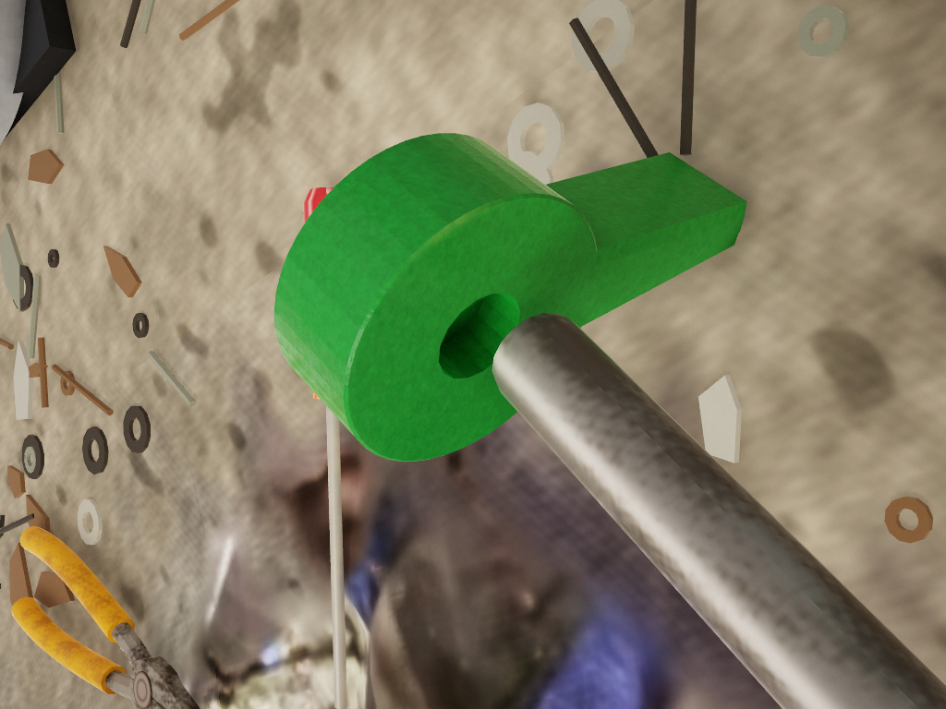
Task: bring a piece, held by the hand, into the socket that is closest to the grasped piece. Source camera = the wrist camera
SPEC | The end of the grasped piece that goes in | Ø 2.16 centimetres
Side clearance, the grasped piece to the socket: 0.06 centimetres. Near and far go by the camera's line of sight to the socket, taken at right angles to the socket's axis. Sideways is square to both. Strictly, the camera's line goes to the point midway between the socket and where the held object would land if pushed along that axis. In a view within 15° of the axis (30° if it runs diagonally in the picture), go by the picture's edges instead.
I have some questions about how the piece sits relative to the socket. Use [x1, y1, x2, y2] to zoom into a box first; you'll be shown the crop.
[290, 90, 860, 660]
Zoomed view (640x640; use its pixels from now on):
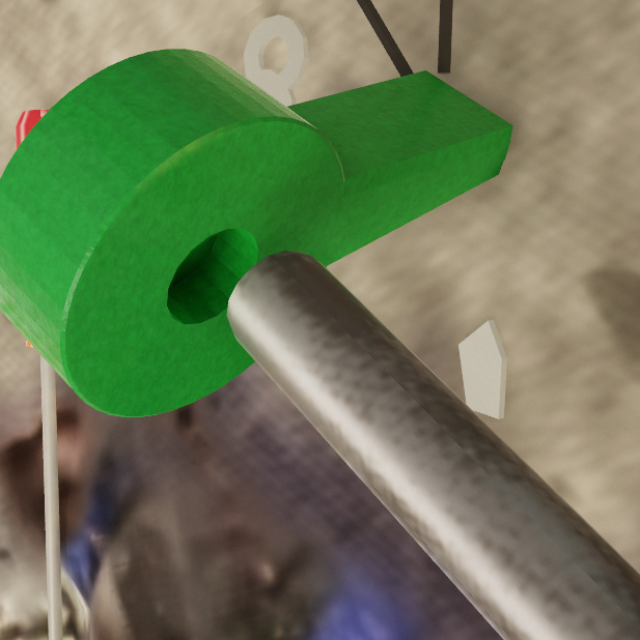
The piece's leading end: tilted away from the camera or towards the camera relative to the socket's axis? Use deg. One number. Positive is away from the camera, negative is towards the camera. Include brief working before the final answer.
Leading end at (270, 292)
50 mm back along its center line: (436, 466)
If it were straight, that would be at (457, 455)
The difference has a component of 7.0 px towards the camera
At about 2.2 px/mm, that's 7.0 / 2.2 = 3.2 mm
Its rear end leans asin(3.2 / 50) = 4° that way, so its leading end points away from the camera
=> 4
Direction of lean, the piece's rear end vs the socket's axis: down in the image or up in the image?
Down
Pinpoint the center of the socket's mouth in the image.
(213, 277)
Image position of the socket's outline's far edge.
(237, 297)
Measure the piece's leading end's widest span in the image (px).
109 px
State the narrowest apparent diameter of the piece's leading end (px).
63 px
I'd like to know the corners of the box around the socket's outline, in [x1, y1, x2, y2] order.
[167, 228, 257, 324]
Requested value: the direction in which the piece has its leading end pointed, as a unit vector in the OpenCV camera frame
[-0.53, -0.59, 0.61]
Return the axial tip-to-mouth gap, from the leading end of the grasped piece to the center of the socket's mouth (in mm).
13.6 mm
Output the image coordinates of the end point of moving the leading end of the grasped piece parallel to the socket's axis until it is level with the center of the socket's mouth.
(226, 254)
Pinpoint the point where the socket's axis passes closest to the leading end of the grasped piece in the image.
(256, 315)
